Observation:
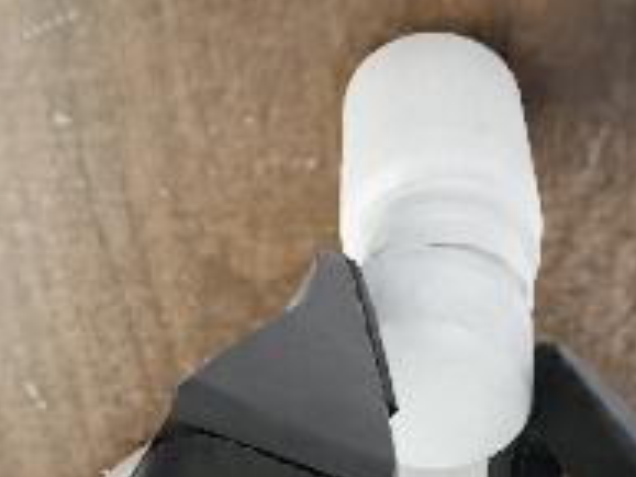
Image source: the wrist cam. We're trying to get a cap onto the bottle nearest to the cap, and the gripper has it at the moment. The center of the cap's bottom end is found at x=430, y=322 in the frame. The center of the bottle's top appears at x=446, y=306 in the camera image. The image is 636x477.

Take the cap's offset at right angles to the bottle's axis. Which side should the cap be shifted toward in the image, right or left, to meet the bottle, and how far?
Right, 2.6 mm
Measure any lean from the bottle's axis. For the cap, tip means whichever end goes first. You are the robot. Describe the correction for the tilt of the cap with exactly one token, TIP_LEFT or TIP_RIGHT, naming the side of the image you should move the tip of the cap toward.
TIP_LEFT
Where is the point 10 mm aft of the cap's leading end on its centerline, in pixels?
x=426, y=372
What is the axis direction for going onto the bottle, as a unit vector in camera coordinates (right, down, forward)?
[0.02, -0.52, 0.86]
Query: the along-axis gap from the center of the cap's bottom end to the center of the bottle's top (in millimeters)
3.6 mm
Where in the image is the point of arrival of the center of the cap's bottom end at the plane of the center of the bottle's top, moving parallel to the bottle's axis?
x=429, y=305
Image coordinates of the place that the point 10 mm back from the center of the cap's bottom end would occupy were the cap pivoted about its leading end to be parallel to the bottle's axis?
x=433, y=372
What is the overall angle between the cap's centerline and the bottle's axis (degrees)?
5 degrees
